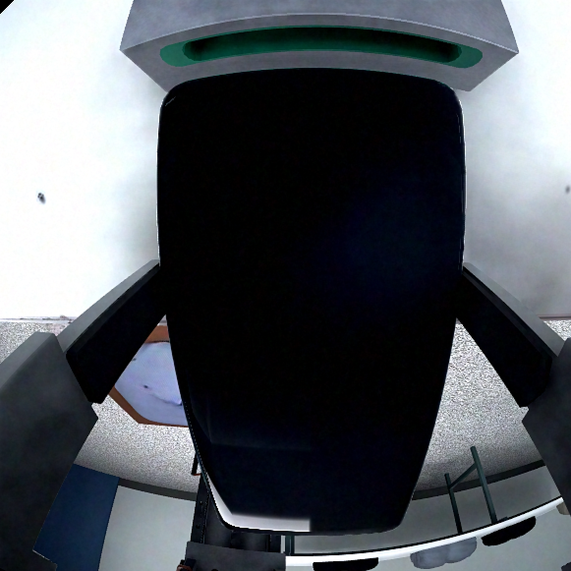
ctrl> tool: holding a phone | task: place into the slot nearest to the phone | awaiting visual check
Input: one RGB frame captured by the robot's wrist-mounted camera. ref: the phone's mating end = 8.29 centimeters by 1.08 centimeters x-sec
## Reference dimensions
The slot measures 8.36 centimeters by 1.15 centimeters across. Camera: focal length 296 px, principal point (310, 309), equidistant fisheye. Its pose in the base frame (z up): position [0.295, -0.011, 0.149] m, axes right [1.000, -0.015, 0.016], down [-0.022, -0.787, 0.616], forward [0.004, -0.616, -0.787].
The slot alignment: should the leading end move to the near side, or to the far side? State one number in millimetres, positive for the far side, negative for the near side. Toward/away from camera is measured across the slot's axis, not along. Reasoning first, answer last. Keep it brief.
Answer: Leading end at (310, 70), slot at (324, 38)
Gap along the axis ≈ 14.1 mm
Pushed straight in, it lands at (309, 33)
Its miss has a component of 5.5 px to the near side
Scale that way ≈ 1.94 px/mm
Offset = 5.5 / 1.94 = 2.8 mm
=> +2.8

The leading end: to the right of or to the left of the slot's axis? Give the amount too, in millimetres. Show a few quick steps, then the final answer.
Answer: Leading end at (310, 70), slot at (324, 38)
Gap along the axis ≈ 14.1 mm
Pushed straight in, it lands at (309, 33)
Its miss has a component of 14.7 px left
Scale that way ≈ 3.57 px/mm
Offset = 14.7 / 3.57 = 4.1 mm
=> 4.1 mm left

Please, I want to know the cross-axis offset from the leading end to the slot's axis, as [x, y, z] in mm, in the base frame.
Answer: [4.3, -1.1, -2.4]

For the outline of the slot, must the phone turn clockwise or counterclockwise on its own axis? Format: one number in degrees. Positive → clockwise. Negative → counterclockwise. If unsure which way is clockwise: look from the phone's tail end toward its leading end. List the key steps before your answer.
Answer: Across its leading end, its midline runs from (178, 85) to (443, 84)
Matched to the slot, that would run from (177, 84) to (443, 85)
So it's rolled about 1° counterclockwise
=> +1

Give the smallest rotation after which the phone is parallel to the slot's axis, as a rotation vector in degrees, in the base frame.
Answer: [-3, 0, 1]

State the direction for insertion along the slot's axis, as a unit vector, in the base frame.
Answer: [0.00, 0.91, -0.41]

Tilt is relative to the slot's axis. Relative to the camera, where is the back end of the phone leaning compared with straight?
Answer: Away from the camera

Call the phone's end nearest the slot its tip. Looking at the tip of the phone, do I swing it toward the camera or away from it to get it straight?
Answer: Away

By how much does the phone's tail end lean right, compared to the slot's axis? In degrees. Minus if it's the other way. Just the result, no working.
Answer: -1

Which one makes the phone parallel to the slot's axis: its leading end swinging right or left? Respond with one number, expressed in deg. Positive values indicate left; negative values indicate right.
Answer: +1

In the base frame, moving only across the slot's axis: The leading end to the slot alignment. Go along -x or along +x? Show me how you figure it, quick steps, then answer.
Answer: Move right ≈ 4.1 mm, along [1.00, 0.02, 0.05]
Move to the far side ≈ 2.8 mm, along [0.05, -0.41, -0.91]
x: 4.1 × 1.0 + 2.8 × 0.05 = 4.2 mm
=> +x

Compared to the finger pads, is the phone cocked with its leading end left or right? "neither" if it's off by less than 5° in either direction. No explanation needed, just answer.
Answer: neither
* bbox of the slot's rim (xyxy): [177, 44, 467, 64]
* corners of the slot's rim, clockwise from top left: (177, 44), (467, 47), (452, 64), (190, 63)
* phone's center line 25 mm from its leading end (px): (310, 154)
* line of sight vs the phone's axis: 60°
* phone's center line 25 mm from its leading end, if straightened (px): (312, 153)
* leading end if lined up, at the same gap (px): (326, 75)
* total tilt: 3°
